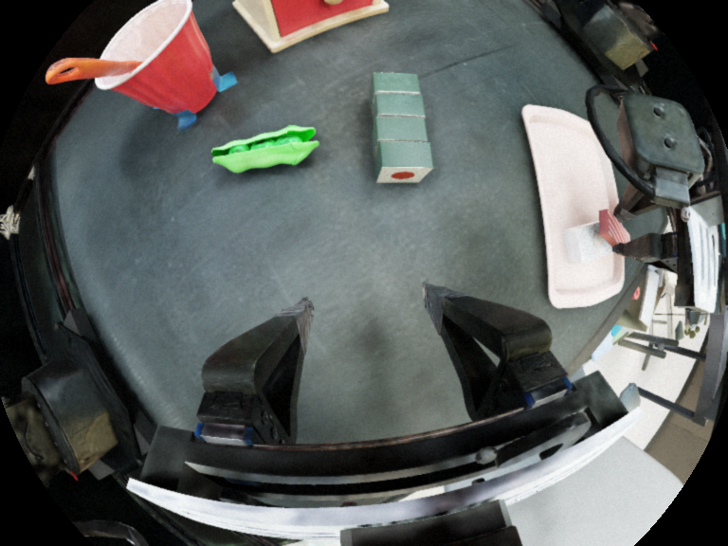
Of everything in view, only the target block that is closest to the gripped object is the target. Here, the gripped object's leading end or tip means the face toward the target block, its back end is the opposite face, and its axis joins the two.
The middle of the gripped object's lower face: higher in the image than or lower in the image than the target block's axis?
Higher
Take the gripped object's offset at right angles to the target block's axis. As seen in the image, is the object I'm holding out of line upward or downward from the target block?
upward
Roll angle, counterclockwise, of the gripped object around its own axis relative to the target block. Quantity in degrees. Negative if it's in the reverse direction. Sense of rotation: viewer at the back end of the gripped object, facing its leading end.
-27
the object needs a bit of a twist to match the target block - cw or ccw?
ccw
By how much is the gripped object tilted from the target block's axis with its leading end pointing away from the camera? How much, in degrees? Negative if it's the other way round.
-14
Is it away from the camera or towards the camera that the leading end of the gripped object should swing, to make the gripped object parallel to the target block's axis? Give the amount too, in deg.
14 deg away
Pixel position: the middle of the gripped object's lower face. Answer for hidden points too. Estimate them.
(611, 235)
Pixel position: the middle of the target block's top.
(598, 240)
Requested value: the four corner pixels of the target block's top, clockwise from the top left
(576, 228), (611, 218), (616, 250), (582, 265)
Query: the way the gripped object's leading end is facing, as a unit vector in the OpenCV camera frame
[-0.28, 0.00, 0.96]
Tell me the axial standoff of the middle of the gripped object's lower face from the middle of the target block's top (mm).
15
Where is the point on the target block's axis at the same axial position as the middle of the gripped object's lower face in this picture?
(609, 239)
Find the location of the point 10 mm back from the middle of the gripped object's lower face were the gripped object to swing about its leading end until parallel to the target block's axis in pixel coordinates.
(618, 235)
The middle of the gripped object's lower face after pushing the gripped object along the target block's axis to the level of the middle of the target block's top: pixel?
(601, 236)
